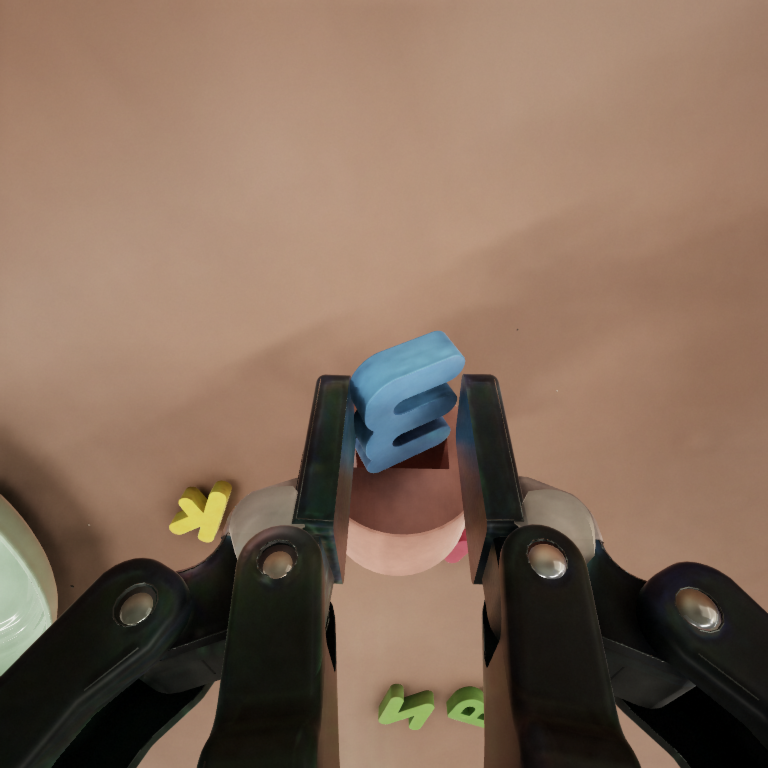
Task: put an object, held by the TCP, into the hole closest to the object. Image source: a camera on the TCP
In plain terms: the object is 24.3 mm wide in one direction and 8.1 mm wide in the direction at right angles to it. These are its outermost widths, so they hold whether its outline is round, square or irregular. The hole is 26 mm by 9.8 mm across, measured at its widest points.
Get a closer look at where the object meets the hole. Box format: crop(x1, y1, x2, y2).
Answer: crop(300, 340, 480, 520)
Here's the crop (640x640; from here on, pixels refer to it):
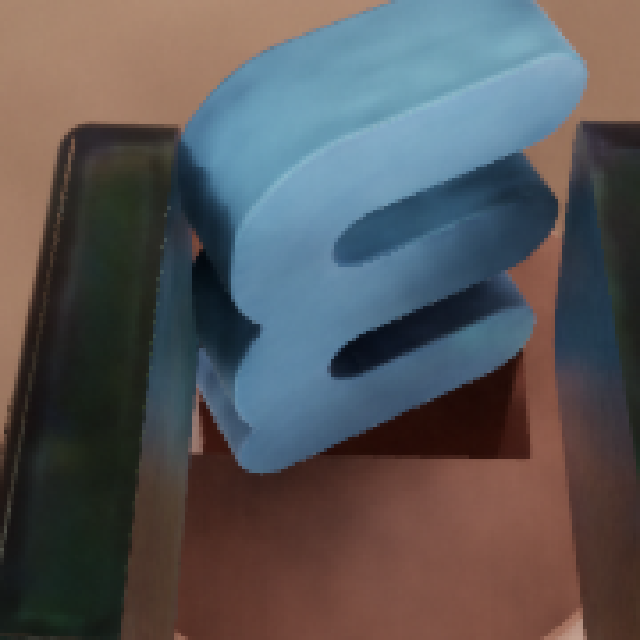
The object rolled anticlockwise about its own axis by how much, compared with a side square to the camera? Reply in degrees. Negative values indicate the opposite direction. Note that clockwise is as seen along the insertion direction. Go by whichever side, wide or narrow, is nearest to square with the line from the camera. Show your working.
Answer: Across its leading end, its midline runs from (229, 438) to (484, 326)
Square to the camera, that would run from (216, 368) to (505, 393)
So it's rolled about 32° anticlockwise
So: 32
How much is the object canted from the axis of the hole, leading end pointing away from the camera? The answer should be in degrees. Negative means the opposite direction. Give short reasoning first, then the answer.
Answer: Leading end at (360, 381)
30 mm back along its center line: (380, 130)
If it were straight, that would be at (379, 134)
The difference has a component of 4.0 px further from the camera
At about 13.04 px/mm, that's 4.0 / 13.04 = 0.3 mm
Its tail end leans asin(0.3 / 30) = 1° that way, so its leading end points nearer to the camera
So: -1
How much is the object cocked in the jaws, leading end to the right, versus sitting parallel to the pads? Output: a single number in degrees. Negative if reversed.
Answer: -2
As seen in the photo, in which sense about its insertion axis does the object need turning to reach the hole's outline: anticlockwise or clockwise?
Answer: clockwise
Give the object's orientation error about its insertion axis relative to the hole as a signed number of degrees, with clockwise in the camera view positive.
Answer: -28°
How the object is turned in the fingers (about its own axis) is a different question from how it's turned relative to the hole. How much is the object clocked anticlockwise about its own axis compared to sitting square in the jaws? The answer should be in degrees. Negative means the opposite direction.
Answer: 27
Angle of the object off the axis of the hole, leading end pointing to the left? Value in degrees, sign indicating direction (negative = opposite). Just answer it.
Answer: 0
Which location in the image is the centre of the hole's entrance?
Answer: (358, 398)
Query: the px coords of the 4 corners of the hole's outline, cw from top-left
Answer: (192, 340), (522, 346), (531, 459), (185, 452)
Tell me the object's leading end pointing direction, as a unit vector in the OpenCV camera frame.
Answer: [-0.01, 0.61, 0.79]
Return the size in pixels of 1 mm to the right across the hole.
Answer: 13.0
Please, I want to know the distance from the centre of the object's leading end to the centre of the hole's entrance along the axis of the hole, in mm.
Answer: 3.8
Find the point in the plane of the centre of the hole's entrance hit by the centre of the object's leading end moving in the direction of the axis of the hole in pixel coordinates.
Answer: (358, 405)
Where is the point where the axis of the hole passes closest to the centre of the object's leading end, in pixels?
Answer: (359, 373)
